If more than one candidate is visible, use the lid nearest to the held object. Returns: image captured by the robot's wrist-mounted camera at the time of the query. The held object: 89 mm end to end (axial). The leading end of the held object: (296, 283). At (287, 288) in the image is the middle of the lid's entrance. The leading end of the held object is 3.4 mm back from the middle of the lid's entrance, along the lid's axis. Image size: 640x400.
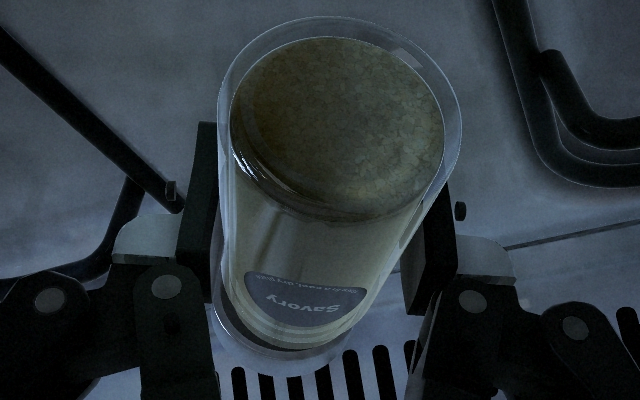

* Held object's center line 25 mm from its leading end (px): (305, 250)
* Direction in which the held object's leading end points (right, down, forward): [-0.12, 0.46, 0.88]
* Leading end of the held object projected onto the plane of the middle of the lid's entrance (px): (295, 289)

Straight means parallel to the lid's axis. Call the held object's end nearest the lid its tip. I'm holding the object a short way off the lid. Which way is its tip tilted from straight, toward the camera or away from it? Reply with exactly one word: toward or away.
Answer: away
